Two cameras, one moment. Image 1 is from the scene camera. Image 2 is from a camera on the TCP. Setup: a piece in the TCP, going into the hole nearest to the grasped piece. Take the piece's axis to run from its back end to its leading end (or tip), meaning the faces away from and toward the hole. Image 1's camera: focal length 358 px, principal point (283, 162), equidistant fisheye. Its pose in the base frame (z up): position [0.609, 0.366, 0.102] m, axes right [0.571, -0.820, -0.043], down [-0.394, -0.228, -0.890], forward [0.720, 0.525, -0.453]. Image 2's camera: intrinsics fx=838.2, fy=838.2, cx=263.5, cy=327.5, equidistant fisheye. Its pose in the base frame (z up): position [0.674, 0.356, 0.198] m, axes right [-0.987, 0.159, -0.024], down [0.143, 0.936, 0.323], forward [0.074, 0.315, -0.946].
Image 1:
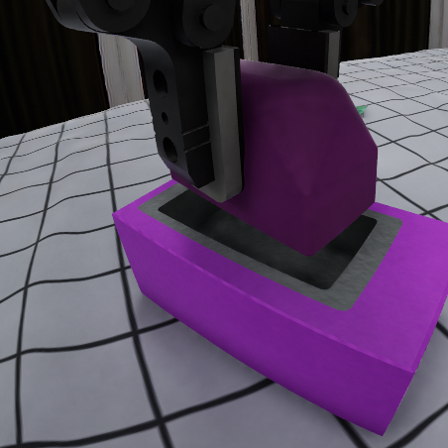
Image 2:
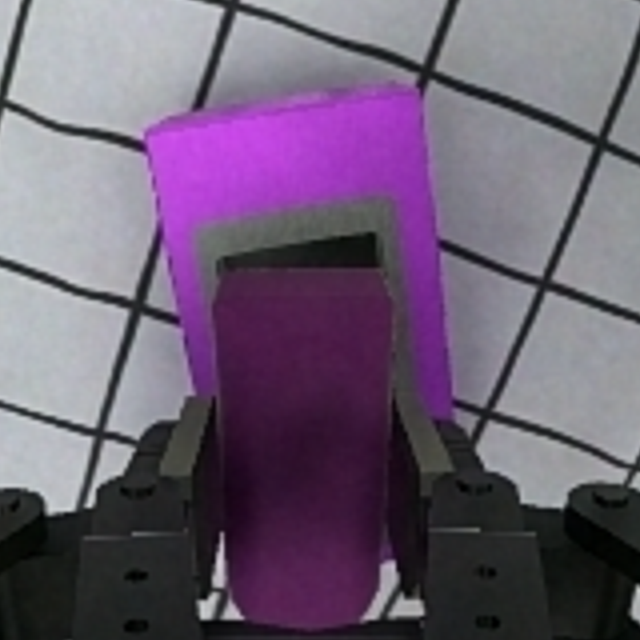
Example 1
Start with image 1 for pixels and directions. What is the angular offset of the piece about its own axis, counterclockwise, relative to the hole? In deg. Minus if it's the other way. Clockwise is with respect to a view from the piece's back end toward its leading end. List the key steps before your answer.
Across its leading end, its midline runs from (224, 211) to (297, 171)
Matched to the hole, that would run from (230, 214) to (292, 169)
So it's rolled about 8° clockwise
Answer: -8

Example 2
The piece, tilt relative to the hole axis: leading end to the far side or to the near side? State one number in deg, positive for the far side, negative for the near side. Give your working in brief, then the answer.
Leading end at (263, 190)
30 mm back along its center line: (256, 94)
If it were straight, that would be at (256, 95)
The difference has a component of 0.5 px to the far side
At about 1.0 px/mm, that's 0.5 / 1.0 = 0.5 mm
Its back end leans asin(0.5 / 30) = 1° that way, so its leading end points to the near side
Answer: -1

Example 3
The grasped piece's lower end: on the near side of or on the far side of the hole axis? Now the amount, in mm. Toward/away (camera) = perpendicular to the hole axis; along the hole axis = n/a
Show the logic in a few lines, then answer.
Image 1: leading end at (263, 190), hole at (261, 216)
Image 2: leading end at (301, 417), hole at (320, 394)
Let g be the gap along the axis, d the offset away from image 1's camera, and s the offset to the right in image 1
s ≈ 1.6 mm
In image 1 it looks 7.9 mm out along the axis: 0.82 g + 0.58 d - 0.01 s = 7.9
In image 2 it looks -4.1 mm across the axis (right is positive): -0.73 d - 0.68 s = -4.1
Solving: g = 6.7 mm, d = 4.1 mm
Answer: far side, 4.1 mm

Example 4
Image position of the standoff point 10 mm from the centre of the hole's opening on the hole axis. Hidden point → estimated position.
(258, 188)

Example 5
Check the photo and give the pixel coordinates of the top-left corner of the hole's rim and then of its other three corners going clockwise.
(155, 209), (221, 169), (380, 220), (327, 292)

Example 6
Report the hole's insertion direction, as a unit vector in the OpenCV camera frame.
[0.04, 0.89, 0.45]

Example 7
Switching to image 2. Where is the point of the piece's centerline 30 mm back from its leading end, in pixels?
(303, 495)

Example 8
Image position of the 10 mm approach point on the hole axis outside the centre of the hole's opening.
(322, 414)

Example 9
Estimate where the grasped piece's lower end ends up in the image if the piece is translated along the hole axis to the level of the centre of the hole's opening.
(300, 404)

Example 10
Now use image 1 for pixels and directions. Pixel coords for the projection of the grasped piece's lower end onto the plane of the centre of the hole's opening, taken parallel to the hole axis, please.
(265, 208)
